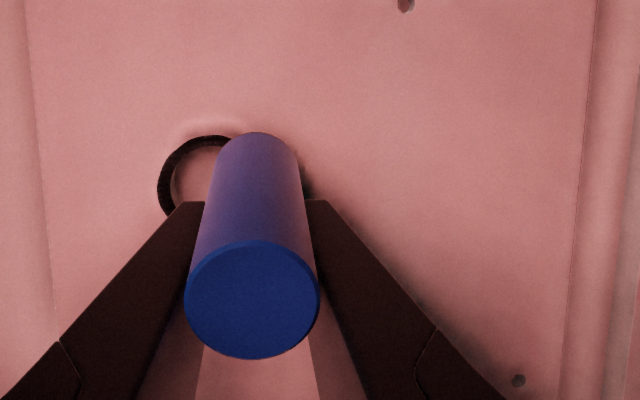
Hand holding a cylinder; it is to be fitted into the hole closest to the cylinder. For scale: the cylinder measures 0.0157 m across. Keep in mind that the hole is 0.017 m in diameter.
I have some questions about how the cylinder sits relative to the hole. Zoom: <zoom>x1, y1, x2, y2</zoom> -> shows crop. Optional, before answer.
<zoom>140, 90, 400, 350</zoom>
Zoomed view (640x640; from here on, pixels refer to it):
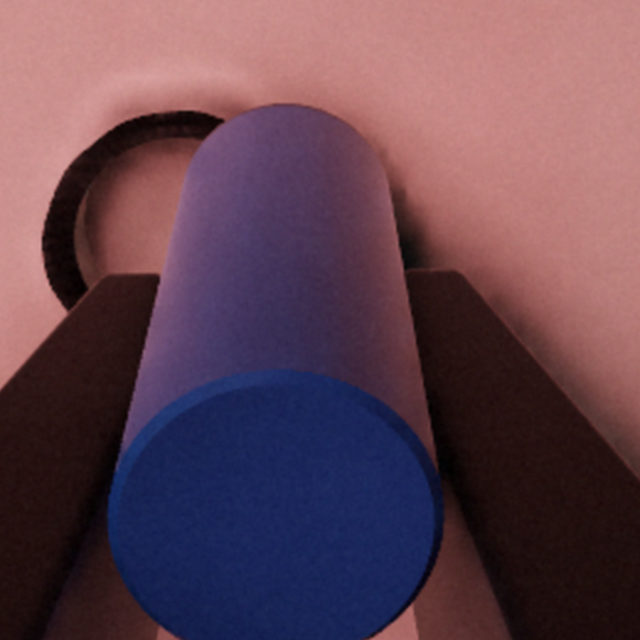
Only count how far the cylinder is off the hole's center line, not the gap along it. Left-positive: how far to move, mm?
8.5 mm
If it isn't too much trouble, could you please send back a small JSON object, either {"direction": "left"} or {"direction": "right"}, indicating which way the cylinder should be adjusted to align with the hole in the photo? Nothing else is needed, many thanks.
{"direction": "left"}
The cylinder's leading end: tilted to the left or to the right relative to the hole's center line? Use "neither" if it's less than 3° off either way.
neither
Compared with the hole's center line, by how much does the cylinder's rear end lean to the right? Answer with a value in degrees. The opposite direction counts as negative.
-1
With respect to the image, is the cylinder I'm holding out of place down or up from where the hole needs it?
up
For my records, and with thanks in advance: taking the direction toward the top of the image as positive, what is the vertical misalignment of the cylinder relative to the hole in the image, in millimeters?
+4.7 mm
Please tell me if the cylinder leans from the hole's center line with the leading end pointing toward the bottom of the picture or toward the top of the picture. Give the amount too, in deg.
7° up
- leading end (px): (286, 202)
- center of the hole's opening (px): (181, 242)
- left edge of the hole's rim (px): (72, 245)
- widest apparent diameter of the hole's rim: 215 px
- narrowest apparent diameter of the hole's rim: 204 px
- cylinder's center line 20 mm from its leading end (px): (283, 298)
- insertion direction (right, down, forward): [-0.11, -0.23, 0.97]
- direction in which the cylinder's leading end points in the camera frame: [-0.08, -0.35, 0.93]
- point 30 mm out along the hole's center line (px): (157, 345)
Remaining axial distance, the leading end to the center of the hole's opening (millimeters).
Hard to tell from nearly end-on: about 4 to 18 mm. A look from the side would settle it.
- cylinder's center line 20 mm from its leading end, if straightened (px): (290, 262)
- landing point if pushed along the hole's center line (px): (285, 183)
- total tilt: 7°
